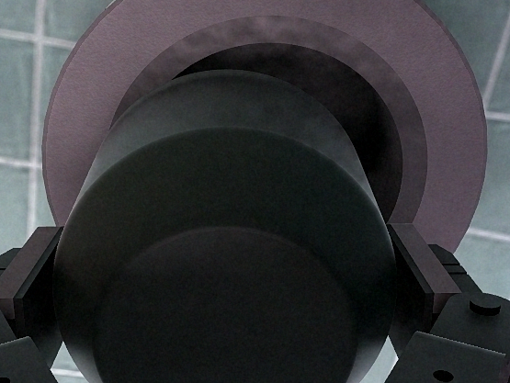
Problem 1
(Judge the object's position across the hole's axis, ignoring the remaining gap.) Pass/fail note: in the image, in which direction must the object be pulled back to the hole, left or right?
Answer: Right

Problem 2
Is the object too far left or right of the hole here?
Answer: left

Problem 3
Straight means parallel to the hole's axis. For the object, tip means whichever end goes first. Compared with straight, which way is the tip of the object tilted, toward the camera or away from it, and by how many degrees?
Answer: Away from the camera, 6°

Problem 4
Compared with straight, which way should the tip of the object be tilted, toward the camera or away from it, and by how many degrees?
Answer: Toward the camera, 6°

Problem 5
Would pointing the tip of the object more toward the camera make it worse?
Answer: No

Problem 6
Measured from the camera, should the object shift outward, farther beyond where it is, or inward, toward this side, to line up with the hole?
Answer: Inward

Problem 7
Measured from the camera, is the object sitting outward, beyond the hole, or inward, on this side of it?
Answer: Outward

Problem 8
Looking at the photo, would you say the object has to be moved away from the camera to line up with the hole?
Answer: No
